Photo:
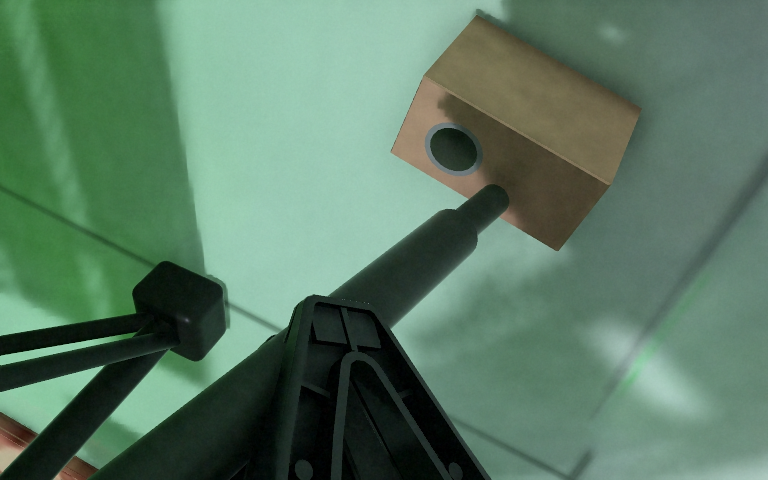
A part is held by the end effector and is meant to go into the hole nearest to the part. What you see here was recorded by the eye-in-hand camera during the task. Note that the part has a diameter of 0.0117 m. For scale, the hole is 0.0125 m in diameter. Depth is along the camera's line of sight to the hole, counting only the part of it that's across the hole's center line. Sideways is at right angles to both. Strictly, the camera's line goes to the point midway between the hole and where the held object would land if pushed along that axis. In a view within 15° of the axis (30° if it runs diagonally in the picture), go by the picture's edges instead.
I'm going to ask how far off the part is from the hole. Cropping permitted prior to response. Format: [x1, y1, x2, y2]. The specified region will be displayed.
[350, 70, 630, 350]
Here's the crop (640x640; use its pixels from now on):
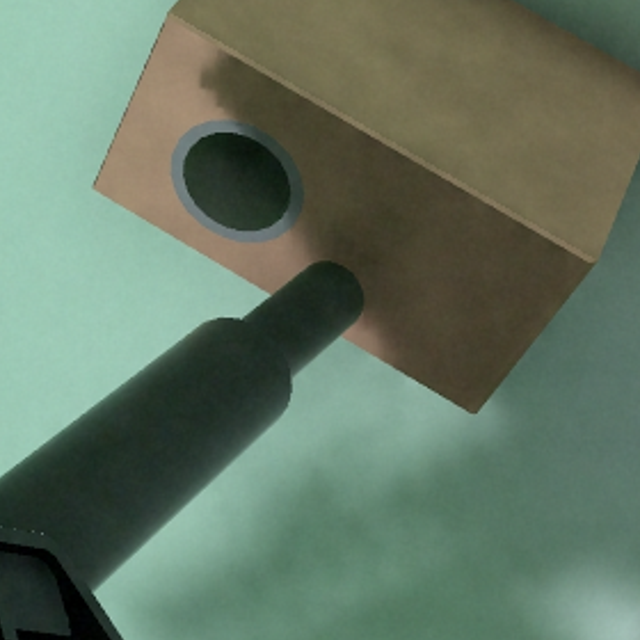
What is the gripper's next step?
Swing the part's back end 11 degrees to the right and 10 degrees further from the camera, pivoting on its leading end. Move the part 15 mm to the left. Then guide it straight in.
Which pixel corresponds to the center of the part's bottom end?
(332, 293)
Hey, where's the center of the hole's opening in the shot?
(236, 182)
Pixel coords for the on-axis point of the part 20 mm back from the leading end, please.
(250, 362)
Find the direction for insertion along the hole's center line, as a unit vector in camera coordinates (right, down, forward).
[0.43, -0.60, 0.67]
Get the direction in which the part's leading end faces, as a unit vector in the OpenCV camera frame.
[0.52, -0.38, 0.77]
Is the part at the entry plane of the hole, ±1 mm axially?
No
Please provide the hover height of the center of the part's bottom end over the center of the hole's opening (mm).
7 mm
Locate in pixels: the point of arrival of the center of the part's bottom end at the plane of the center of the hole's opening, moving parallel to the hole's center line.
(353, 256)
